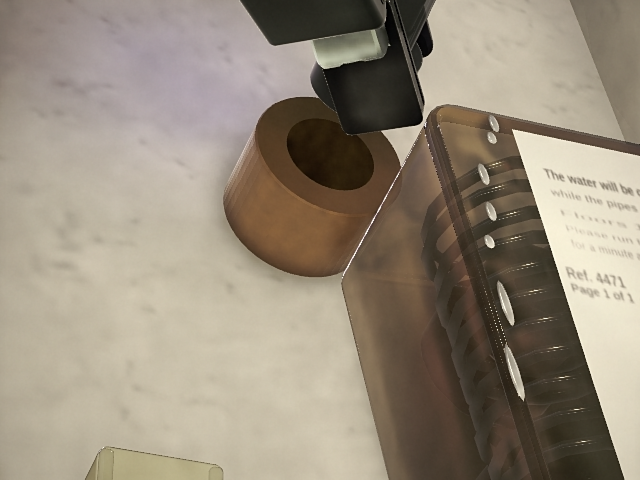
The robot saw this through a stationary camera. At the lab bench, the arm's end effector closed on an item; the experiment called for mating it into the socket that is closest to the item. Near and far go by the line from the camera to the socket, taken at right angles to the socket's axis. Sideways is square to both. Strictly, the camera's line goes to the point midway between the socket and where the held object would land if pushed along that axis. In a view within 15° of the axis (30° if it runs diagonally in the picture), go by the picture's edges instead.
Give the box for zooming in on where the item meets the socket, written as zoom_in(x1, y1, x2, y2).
zoom_in(180, 0, 520, 340)
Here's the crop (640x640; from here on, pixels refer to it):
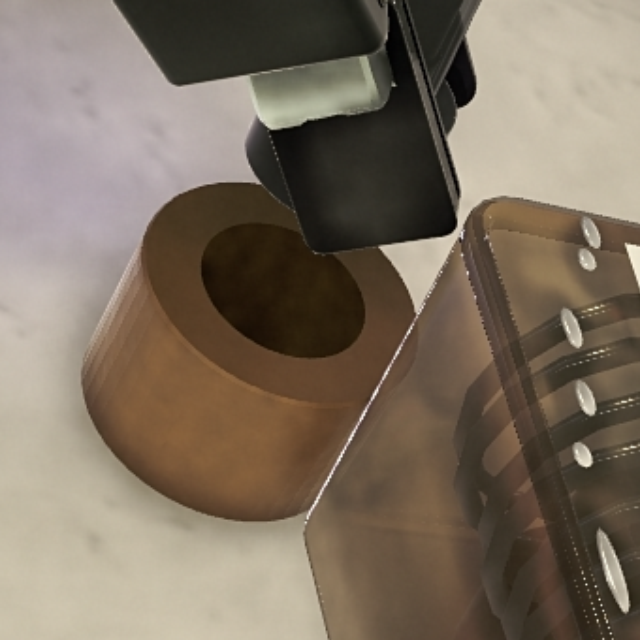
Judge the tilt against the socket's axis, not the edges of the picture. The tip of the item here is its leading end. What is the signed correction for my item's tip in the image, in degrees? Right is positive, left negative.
-3°
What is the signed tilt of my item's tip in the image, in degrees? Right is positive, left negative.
3°
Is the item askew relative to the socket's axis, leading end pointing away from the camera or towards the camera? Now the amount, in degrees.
towards, 5°
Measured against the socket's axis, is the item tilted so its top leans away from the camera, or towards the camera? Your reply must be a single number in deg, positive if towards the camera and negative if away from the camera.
-5
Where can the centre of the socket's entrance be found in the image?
(283, 289)
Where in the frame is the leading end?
(327, 173)
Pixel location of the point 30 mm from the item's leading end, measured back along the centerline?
(409, 5)
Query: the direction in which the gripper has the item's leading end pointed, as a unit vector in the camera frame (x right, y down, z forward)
[-0.35, 0.69, 0.63]
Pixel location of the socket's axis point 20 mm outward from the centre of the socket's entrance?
(335, 197)
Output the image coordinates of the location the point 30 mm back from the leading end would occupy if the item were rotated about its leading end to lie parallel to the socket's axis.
(413, 18)
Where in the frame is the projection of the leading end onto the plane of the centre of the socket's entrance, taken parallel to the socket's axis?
(265, 285)
